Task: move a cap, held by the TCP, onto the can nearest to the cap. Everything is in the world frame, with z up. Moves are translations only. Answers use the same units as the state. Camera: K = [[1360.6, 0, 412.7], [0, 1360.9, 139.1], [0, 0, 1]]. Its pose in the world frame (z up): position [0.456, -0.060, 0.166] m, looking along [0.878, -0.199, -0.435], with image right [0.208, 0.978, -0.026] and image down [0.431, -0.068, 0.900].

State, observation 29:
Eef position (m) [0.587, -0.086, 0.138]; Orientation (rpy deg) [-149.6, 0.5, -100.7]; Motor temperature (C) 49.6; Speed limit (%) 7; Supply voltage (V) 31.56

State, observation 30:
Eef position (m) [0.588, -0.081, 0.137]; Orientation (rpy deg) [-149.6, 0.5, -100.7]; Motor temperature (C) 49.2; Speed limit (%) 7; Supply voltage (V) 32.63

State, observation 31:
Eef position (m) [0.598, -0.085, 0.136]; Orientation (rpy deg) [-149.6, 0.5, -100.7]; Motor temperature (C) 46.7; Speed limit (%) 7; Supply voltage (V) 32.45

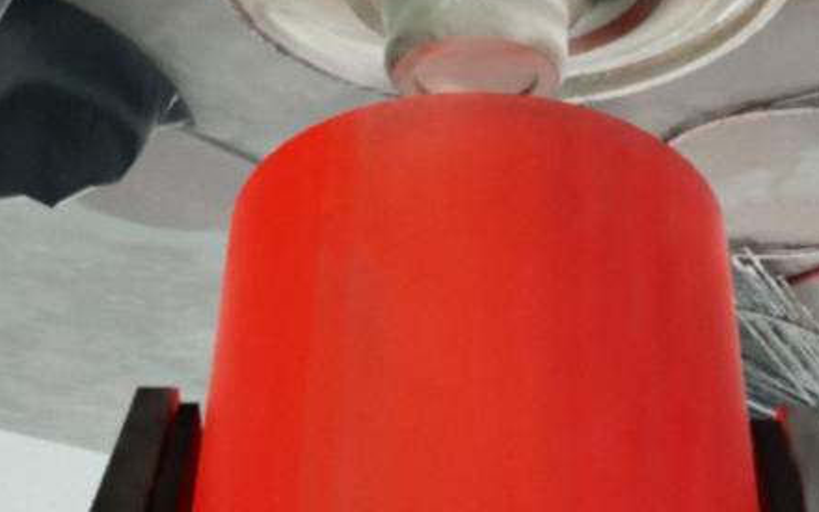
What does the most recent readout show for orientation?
[-149.6, 0.5, -100.7]

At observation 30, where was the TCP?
[0.588, -0.081, 0.137]

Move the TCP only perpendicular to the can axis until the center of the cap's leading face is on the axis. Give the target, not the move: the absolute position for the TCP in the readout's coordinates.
[0.594, -0.085, 0.136]

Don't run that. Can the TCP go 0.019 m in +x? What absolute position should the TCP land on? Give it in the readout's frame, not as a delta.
[0.617, -0.085, 0.136]
